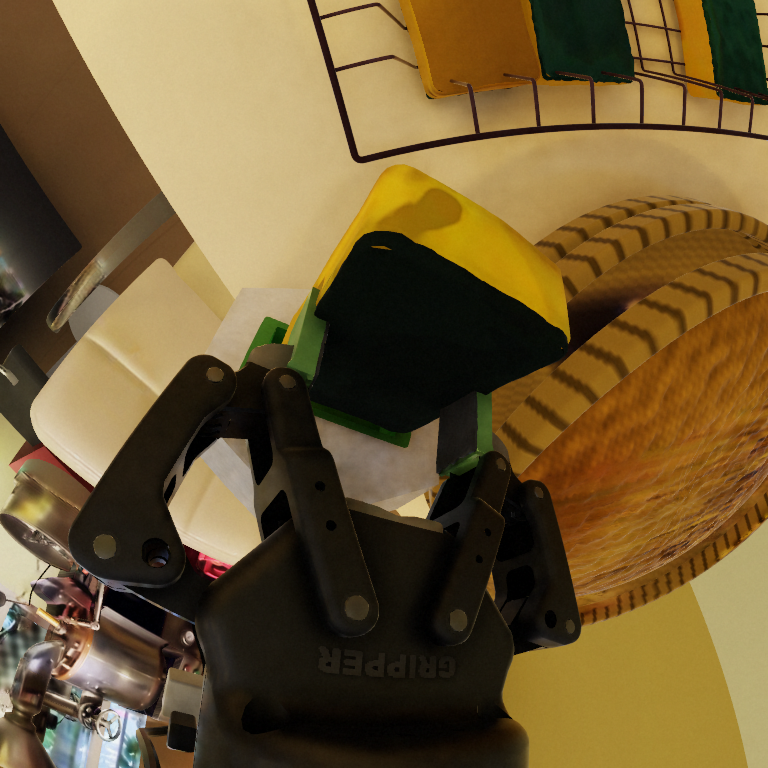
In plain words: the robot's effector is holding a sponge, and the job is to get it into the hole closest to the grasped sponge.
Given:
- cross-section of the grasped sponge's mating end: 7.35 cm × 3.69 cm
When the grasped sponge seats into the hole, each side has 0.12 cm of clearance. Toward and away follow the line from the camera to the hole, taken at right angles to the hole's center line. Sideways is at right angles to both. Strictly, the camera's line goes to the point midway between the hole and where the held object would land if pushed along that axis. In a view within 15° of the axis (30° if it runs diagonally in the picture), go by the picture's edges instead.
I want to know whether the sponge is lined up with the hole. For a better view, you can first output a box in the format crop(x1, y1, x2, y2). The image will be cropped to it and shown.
crop(130, 100, 550, 520)
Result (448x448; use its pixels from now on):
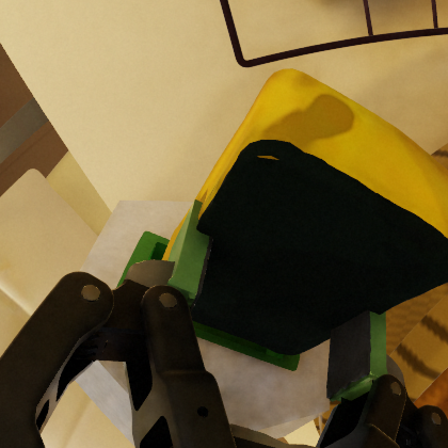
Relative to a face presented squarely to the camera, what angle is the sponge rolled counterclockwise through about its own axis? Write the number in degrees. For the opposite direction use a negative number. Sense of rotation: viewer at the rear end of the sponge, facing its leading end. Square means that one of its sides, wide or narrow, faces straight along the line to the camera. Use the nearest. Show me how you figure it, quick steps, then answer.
Across its leading end, its midline runs from (164, 270) to (292, 323)
Square to the camera, that would run from (183, 245) to (279, 350)
So it's rolled about 28° counterclockwise
Answer: 28
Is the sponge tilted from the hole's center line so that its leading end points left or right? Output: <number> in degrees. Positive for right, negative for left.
-6
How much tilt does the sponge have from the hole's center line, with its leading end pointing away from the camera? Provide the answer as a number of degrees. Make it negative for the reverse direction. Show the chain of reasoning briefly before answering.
Leading end at (231, 298)
50 mm back along its center line: (283, 250)
If it were straight, that would be at (280, 227)
The difference has a component of 15.0 px towards the camera
At about 1.7 px/mm, that's 15.0 / 1.7 = 8.8 mm
Its rear end leans asin(8.8 / 50) = 10° that way, so its leading end points away from the camera
Answer: 10
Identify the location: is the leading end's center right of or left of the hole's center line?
Right
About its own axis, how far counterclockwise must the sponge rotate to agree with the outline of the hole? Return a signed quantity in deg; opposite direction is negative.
-1
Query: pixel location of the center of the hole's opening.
(217, 299)
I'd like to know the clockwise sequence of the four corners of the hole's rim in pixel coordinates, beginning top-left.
(155, 240), (292, 296), (284, 360), (129, 302)
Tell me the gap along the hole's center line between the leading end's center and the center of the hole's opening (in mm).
6.2 mm
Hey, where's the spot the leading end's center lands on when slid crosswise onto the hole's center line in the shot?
(222, 292)
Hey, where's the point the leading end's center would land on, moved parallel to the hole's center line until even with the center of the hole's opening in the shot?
(226, 305)
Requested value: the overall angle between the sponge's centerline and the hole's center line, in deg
12 deg
